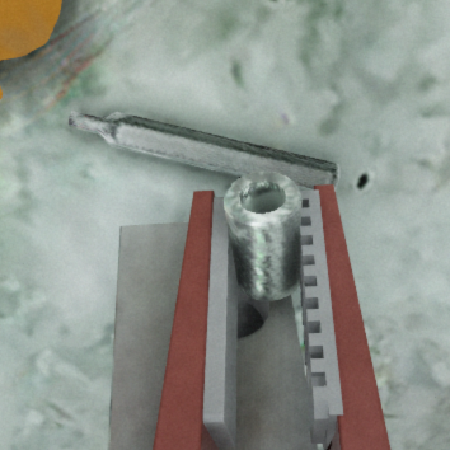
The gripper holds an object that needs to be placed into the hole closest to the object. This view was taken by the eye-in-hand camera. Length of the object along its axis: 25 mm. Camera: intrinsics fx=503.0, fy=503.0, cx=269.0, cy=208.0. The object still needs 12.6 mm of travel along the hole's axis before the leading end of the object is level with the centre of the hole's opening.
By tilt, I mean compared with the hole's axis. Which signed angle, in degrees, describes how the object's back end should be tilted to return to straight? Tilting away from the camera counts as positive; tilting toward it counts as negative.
-4.0°
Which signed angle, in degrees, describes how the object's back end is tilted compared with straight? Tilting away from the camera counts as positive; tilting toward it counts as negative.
+4.0°
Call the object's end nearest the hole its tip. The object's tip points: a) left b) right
b
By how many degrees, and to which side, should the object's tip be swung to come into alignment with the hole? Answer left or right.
6.7 degrees, left
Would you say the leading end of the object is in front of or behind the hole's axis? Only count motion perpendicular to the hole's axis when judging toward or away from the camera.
Behind
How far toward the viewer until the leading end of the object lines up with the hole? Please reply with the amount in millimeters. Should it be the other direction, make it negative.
1.1
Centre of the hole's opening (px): [229, 305]
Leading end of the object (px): [269, 276]
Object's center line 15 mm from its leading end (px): [265, 232]
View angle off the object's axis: 33.4 degrees
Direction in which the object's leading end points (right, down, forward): [0.05, 0.66, 0.75]
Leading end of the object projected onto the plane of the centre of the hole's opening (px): [265, 303]
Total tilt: 7.8 degrees
